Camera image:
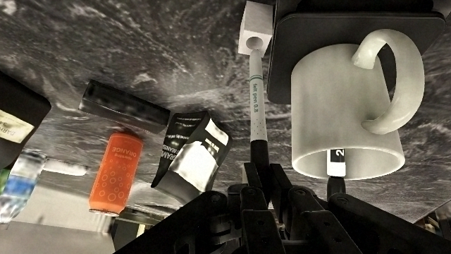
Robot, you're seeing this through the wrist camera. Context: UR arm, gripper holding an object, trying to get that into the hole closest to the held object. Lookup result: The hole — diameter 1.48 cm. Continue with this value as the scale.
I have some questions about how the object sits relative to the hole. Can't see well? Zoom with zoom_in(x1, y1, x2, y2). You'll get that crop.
zoom_in(220, 0, 320, 100)
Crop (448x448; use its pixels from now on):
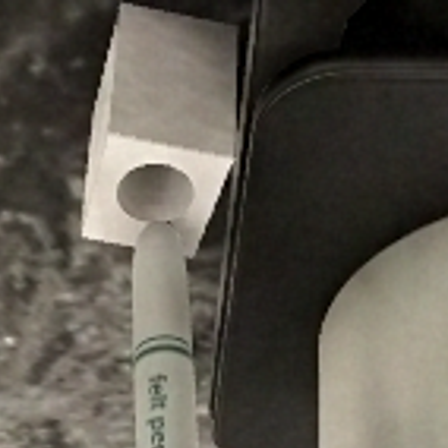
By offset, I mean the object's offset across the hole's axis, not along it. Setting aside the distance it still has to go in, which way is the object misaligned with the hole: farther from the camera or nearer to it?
Farther
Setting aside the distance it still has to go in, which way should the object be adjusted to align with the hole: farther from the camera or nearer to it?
Nearer
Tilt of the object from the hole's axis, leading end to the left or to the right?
left
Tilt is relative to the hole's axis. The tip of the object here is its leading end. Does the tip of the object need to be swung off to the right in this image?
Yes.
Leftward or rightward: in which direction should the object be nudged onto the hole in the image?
Leftward
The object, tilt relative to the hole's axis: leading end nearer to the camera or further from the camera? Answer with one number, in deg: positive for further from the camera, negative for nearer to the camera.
-1
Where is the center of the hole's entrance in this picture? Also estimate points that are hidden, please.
(155, 194)
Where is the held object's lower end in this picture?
(157, 230)
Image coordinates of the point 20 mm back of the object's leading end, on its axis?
(161, 311)
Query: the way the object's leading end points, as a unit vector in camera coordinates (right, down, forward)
[0.02, -0.90, 0.44]
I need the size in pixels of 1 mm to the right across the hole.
5.3
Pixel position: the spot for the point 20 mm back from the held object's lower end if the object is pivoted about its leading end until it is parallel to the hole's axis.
(152, 309)
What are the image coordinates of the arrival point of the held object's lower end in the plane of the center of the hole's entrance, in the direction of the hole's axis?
(157, 226)
